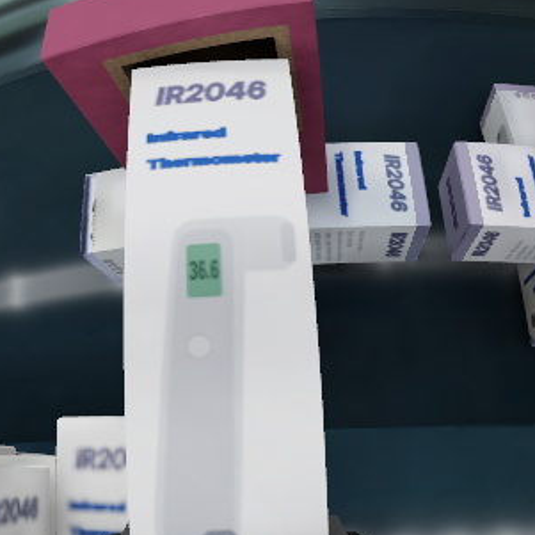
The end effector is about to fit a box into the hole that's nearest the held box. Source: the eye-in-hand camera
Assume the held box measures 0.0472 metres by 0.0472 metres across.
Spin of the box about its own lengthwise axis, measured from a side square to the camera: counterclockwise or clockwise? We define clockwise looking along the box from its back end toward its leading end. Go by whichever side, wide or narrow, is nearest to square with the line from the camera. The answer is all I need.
counterclockwise
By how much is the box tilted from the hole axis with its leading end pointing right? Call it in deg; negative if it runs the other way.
0.9
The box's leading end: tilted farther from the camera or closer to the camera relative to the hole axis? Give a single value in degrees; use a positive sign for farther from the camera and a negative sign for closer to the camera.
-0.4
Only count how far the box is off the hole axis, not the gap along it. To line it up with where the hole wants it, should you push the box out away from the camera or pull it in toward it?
Pull in
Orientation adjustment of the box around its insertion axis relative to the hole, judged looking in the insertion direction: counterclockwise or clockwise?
counterclockwise
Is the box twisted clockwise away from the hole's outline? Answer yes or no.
Yes
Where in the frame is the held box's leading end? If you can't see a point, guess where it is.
(214, 105)
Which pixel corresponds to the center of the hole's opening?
(212, 95)
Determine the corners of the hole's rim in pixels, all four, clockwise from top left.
(120, 66), (274, 36), (290, 125), (165, 144)
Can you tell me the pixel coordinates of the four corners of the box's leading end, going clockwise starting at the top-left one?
(132, 67), (287, 57), (280, 141), (155, 148)
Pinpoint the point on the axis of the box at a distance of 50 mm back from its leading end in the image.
(218, 228)
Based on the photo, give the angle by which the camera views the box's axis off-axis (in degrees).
49.8°
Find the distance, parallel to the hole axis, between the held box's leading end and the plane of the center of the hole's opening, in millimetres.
3 mm
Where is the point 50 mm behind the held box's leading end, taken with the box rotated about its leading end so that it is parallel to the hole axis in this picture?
(221, 228)
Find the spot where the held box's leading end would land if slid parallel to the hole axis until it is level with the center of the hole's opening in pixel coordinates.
(213, 98)
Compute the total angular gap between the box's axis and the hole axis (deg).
1.0°
